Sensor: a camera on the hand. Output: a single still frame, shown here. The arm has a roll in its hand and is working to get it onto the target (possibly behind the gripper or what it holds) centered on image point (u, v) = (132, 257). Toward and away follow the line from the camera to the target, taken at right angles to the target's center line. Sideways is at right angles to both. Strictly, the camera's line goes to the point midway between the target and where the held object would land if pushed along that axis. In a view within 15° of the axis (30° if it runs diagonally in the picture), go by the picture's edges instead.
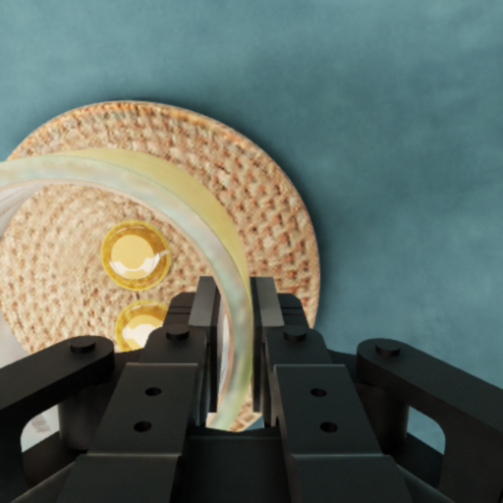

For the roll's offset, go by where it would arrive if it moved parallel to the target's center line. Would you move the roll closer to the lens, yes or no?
No
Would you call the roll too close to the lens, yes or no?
Yes
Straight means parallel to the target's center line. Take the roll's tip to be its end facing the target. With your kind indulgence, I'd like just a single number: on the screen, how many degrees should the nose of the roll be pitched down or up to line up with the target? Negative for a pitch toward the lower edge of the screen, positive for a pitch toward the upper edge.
-7°
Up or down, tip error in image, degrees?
Up 7°
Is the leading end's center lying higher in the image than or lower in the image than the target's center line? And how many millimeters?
Lower, 5.3 mm
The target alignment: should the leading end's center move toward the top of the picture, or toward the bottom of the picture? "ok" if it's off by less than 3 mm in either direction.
Up
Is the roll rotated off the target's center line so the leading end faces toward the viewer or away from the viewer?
Away
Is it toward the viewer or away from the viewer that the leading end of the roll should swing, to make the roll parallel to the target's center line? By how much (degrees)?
Toward, 9 degrees
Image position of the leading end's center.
[114, 284]
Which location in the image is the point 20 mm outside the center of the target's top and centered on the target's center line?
[113, 267]
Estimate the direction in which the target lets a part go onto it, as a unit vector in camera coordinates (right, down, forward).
[0.15, -0.19, 0.97]
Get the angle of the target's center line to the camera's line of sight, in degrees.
24 degrees
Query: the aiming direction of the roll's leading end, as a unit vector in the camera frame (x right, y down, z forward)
[-0.04, -0.22, 0.98]
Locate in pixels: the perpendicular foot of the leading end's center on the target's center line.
[83, 283]
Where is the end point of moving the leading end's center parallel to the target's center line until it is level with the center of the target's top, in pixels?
[157, 257]
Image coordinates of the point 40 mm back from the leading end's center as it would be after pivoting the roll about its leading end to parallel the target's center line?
[53, 322]
